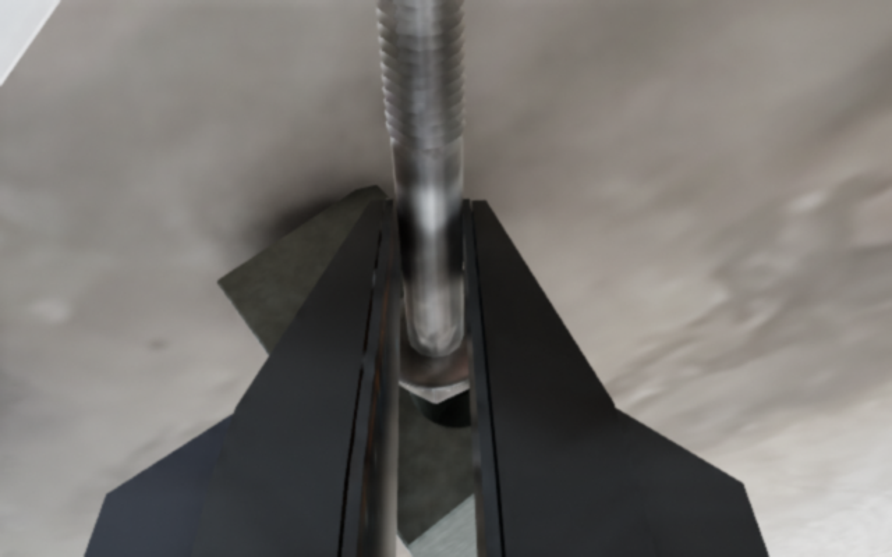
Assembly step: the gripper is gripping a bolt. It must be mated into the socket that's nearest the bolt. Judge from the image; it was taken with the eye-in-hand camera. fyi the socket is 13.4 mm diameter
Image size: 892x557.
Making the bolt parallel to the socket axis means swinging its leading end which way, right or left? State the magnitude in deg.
11.0° right
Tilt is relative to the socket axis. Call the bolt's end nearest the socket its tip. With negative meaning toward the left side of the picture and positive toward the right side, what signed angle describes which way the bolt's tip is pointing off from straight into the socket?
-11.0°
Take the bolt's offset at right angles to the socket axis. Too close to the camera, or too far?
Too close.
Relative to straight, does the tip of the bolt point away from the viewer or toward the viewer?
toward
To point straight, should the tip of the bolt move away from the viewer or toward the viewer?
away
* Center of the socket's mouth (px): (461, 379)
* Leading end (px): (437, 367)
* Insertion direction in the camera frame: [0.18, 0.58, 0.80]
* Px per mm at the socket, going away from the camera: 6.9
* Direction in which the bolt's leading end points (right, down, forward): [0.01, 0.67, 0.75]
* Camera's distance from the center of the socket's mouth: 10.2 cm
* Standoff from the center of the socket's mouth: 18 mm
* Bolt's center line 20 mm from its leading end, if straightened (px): (391, 247)
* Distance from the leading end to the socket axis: 9 mm
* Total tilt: 11.3°
